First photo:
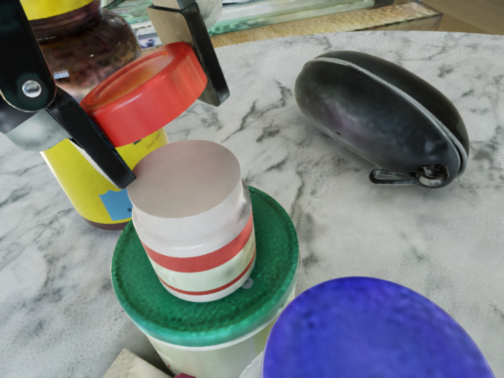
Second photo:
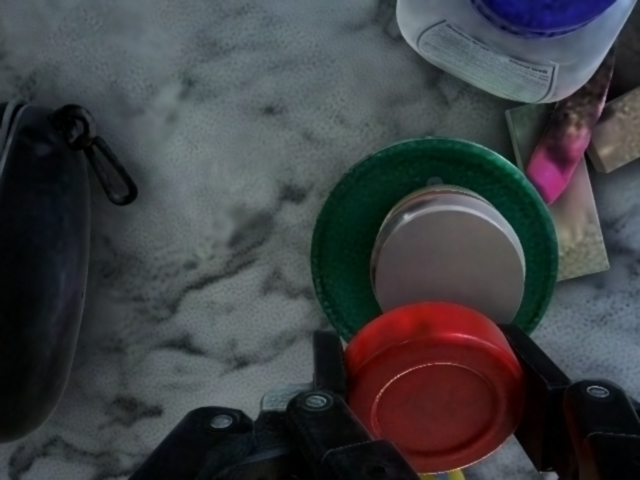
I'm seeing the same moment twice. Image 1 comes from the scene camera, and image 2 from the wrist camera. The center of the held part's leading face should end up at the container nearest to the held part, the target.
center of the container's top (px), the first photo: [183, 174]
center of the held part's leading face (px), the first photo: [153, 108]
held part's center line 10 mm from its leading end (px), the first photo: [136, 83]
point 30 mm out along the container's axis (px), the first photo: [163, 98]
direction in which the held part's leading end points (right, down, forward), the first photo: [0.42, 0.70, 0.57]
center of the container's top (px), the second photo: [448, 282]
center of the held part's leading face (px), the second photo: [424, 373]
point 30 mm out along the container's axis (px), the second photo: [455, 313]
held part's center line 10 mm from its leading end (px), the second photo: [432, 401]
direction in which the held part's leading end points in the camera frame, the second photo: [-0.04, -0.49, 0.87]
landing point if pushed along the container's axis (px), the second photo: [423, 352]
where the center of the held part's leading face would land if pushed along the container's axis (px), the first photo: [164, 143]

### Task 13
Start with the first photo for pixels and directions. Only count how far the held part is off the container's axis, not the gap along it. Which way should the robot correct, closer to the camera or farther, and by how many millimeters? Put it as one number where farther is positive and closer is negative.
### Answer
-20.4 mm

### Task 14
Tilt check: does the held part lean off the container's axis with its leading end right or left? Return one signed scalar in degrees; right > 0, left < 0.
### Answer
18

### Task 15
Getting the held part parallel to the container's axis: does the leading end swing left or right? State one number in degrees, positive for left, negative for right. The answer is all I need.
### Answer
18

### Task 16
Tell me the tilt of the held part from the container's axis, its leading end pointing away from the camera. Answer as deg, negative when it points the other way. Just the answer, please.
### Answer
-13

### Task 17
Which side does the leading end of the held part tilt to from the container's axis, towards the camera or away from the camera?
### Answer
towards

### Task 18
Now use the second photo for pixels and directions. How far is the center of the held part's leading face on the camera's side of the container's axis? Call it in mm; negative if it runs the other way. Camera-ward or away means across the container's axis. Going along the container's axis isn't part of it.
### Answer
-18.9

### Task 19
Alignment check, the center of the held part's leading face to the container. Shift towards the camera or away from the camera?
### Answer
towards
